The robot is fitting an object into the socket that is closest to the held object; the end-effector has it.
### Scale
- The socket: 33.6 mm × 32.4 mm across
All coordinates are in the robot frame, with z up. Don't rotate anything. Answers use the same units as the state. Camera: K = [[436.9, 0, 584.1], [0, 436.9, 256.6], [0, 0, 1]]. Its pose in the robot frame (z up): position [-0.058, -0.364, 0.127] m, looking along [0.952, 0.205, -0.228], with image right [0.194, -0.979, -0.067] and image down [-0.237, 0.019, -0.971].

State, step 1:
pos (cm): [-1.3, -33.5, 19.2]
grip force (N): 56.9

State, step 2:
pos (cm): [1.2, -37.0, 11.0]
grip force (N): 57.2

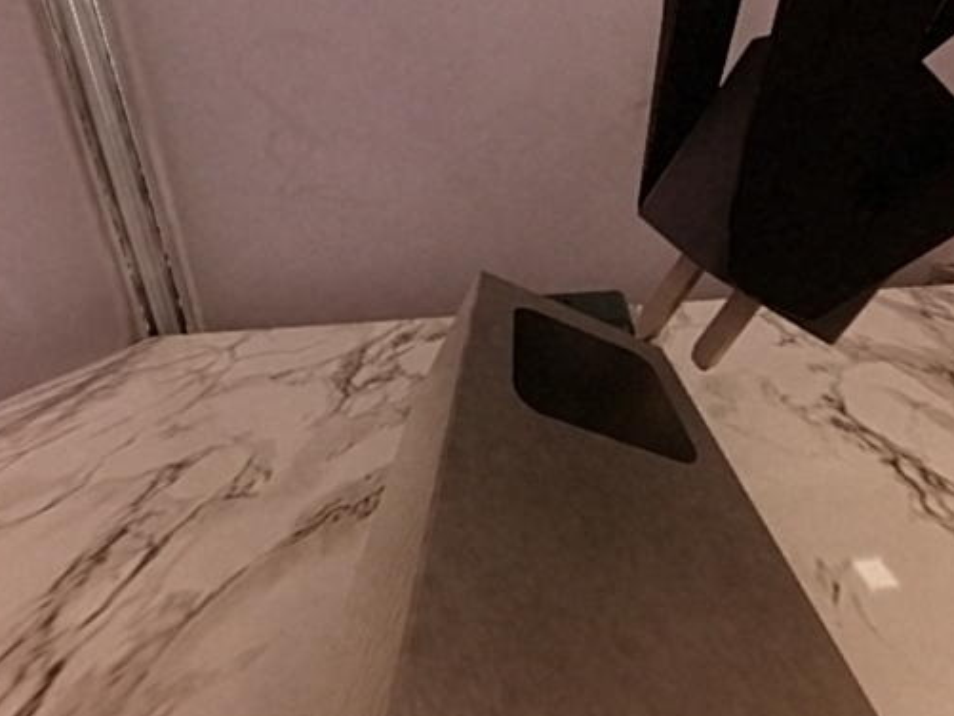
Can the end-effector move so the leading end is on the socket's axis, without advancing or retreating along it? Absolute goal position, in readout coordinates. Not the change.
[1.4, -36.3, 11.4]
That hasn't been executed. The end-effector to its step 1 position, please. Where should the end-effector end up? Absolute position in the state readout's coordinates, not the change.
[-1.3, -33.5, 19.2]
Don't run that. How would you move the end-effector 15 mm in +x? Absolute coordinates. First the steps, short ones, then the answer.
Now at [1.2, -37.0, 11.0]
Move by [1.5, 0.0, 0.0]
x: 1.2 + 1.5 = 2.7
y: -37.0 + 0.0 = -37.0
z: 11.0 + 0.0 = 11.0
=> [2.7, -37.0, 11.0]
